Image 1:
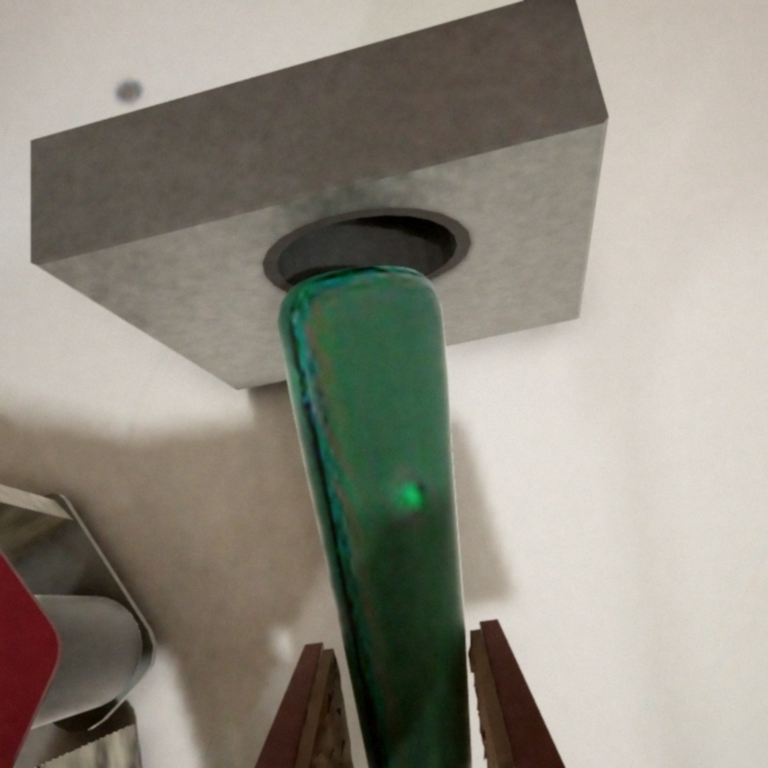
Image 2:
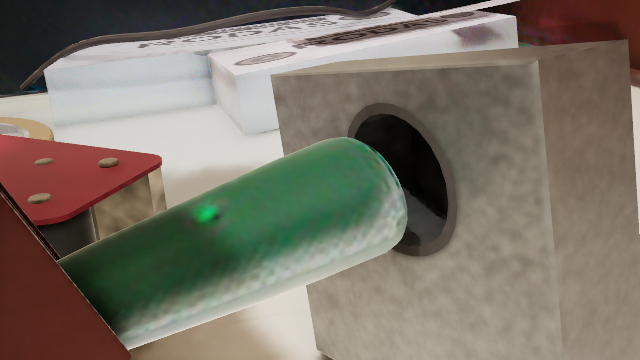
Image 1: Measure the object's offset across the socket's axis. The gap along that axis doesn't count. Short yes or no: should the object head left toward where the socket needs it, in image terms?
No
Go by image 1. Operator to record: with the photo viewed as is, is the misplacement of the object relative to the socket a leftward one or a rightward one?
Leftward
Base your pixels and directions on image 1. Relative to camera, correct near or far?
Near
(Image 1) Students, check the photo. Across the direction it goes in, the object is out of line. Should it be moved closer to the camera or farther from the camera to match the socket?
Closer
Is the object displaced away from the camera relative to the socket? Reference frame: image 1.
Yes
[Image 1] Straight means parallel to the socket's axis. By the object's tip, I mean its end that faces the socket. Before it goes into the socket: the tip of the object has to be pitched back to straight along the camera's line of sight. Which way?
Away from the lens
